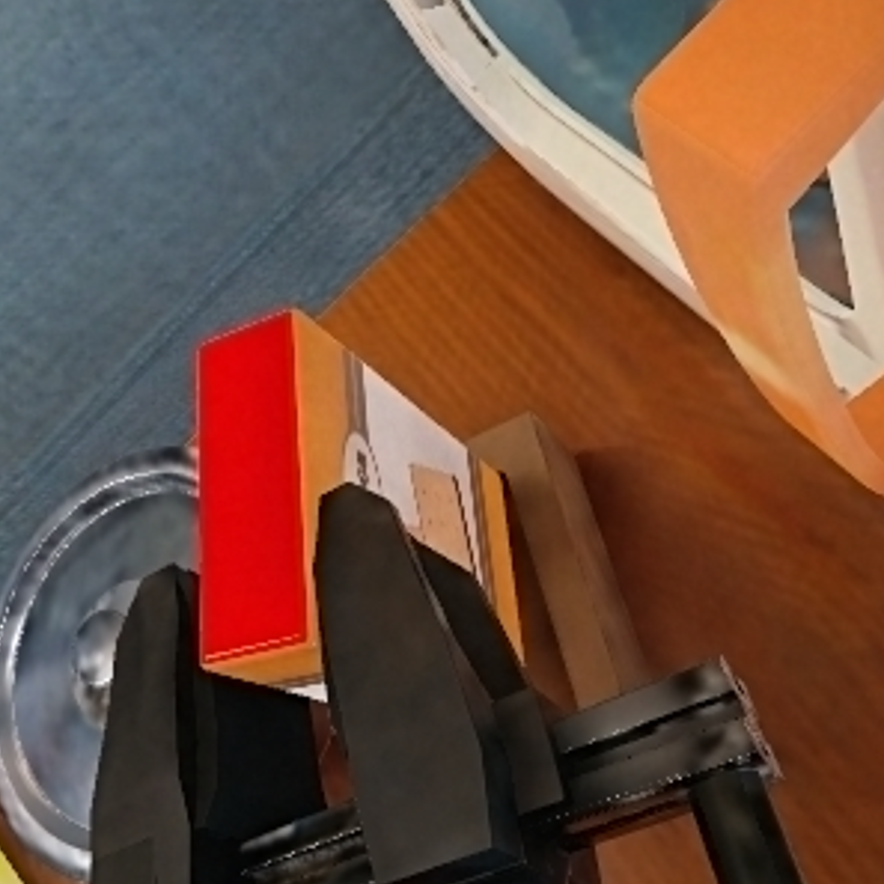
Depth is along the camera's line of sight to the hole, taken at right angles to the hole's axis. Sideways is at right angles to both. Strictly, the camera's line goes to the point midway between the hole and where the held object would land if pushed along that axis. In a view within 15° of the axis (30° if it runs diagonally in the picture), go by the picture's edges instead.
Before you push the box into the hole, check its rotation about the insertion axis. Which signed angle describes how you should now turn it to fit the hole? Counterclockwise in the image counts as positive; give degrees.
+9°
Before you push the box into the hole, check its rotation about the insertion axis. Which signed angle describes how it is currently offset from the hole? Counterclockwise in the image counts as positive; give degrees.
-9°
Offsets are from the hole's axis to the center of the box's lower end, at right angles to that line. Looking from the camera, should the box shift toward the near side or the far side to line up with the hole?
Near side
